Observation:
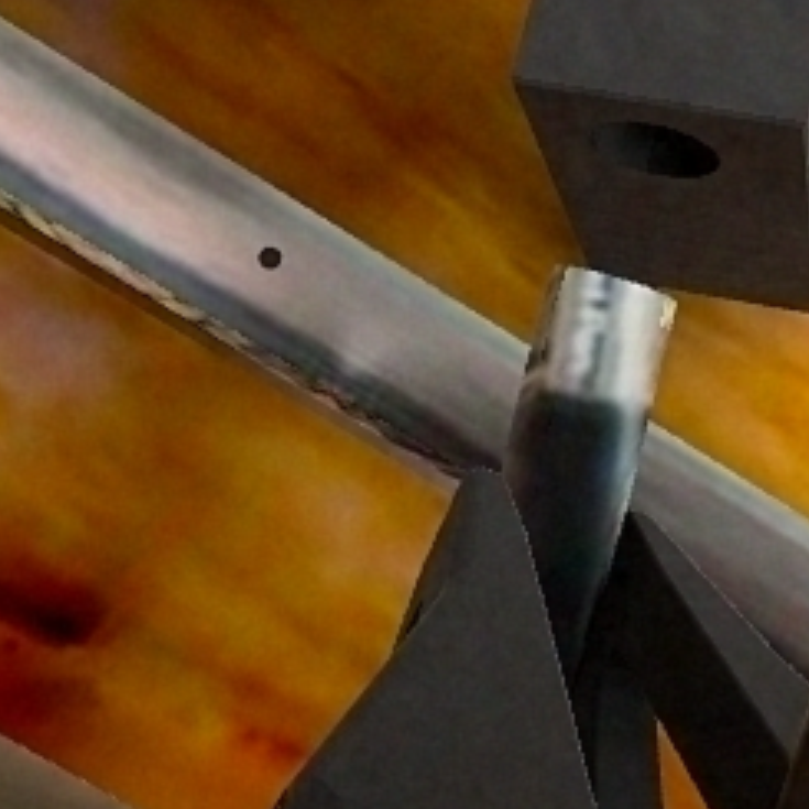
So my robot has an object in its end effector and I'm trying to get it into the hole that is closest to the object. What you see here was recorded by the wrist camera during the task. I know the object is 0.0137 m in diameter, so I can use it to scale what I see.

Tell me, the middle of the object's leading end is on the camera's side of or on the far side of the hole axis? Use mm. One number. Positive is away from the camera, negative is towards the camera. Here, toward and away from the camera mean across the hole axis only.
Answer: 2.3
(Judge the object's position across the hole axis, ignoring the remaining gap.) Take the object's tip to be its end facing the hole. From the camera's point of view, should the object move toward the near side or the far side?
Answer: Toward the near side.
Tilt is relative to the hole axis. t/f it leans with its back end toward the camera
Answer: false
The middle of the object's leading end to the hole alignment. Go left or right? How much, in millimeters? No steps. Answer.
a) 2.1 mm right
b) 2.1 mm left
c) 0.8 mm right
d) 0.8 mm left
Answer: c
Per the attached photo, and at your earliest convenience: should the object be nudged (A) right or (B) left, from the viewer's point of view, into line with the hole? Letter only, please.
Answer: A
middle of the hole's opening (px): (653, 150)
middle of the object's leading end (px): (615, 282)
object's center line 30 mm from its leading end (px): (539, 573)
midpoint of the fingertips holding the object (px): (539, 537)
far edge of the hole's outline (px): (648, 173)
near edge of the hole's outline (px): (659, 125)
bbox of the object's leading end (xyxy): [553, 265, 677, 300]
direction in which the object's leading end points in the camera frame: [0.25, -0.95, 0.20]
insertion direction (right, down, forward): [0.21, -0.90, 0.38]
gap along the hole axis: 14.3 mm
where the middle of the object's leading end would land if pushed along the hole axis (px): (644, 156)
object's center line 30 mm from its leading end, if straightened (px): (547, 573)
